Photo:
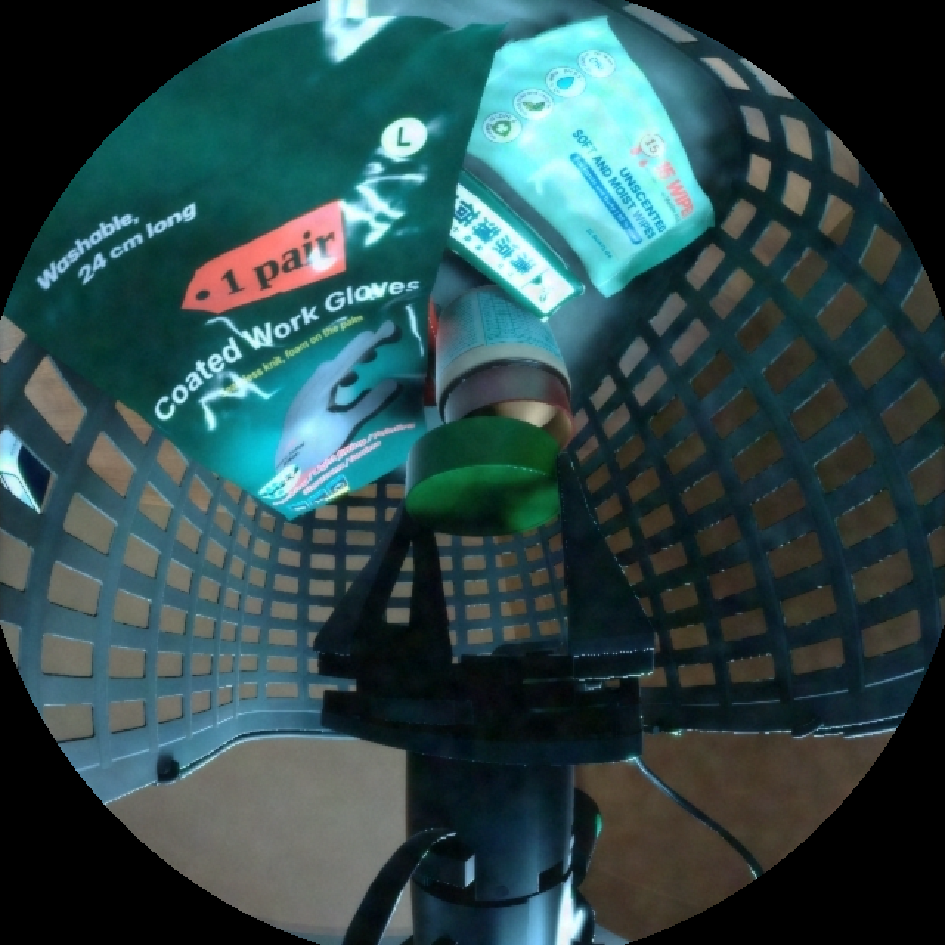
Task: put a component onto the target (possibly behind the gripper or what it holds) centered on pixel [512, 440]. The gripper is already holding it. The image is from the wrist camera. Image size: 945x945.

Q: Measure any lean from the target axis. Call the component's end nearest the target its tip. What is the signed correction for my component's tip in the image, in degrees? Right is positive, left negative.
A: -3°
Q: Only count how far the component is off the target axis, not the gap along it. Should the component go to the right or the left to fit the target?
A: It should go to the right.
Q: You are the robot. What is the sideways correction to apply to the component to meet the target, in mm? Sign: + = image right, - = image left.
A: +13.9 mm
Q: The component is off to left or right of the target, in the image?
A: Left
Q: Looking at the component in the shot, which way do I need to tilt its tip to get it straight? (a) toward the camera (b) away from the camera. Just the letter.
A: a
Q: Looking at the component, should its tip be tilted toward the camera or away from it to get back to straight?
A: toward
